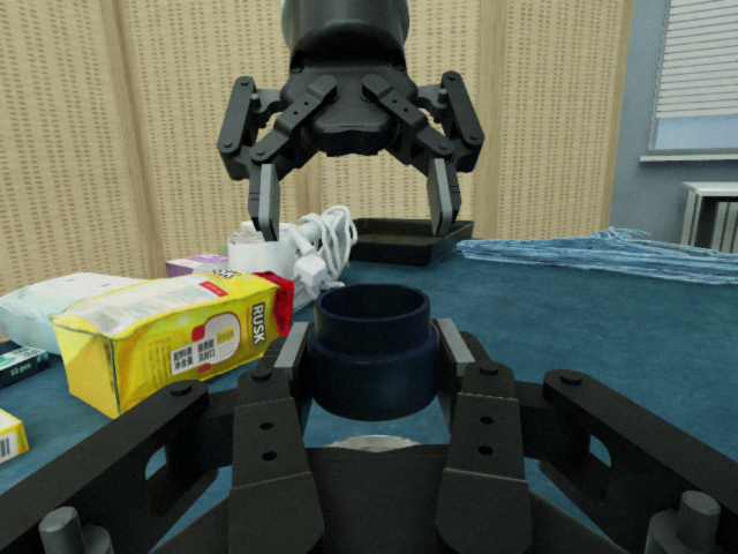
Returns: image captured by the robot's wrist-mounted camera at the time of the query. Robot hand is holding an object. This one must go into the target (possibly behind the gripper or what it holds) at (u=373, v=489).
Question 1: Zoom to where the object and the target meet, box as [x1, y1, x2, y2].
[240, 194, 600, 554]
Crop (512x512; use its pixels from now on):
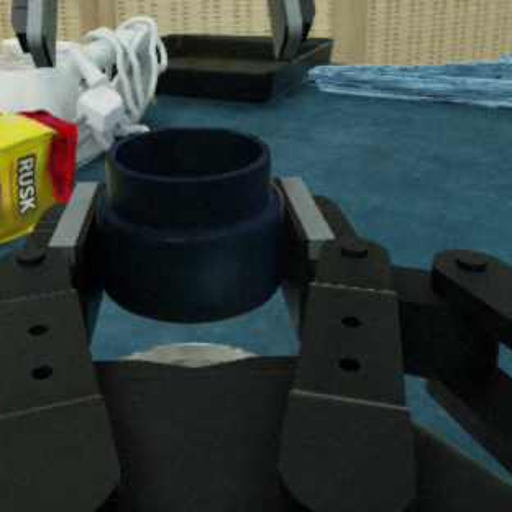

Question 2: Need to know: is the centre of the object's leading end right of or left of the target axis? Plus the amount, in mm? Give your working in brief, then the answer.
Leading end at [191, 276], target at [189, 420]
Gap along the axis ≈ 21.5 mm
Pushed straight in, it lands at [194, 356]
Its miss has a component of 6.1 px right
Scale that way ≈ 4.45 px/mm
Offset = 6.1 / 4.45 = 1.4 mm
So: Right, 1.4 mm

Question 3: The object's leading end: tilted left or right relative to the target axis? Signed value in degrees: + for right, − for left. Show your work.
Leading end at [191, 276]
30 mm back along its center line: [188, 154]
If it were straight, that would be at [188, 153]
The difference has a component of 0.2 px right
At about 4.57 px/mm, that's 0.2 / 4.57 = 0.0 mm
Its tail end leans asin(0.0 / 30) = 0° that way
So: 0

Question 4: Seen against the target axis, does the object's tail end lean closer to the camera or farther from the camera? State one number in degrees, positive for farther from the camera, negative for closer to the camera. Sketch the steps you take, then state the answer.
Leading end at [191, 276]
30 mm back along its center line: [188, 154]
If it were straight, that would be at [188, 153]
The difference has a component of 0.8 px closer to the camera
At about 1.45 px/mm, that's 0.8 / 1.45 = 0.6 mm
Its tail end leans asin(0.6 / 30) = 1° that way, so its leading end points farther from the camera
So: -1

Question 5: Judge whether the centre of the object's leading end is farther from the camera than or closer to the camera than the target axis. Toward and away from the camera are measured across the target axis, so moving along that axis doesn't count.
Farther

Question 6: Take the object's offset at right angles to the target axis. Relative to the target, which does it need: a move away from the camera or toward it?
toward
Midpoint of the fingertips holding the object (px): [190, 225]
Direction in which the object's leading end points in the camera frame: [0.03, 0.96, 0.28]
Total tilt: 1 deg
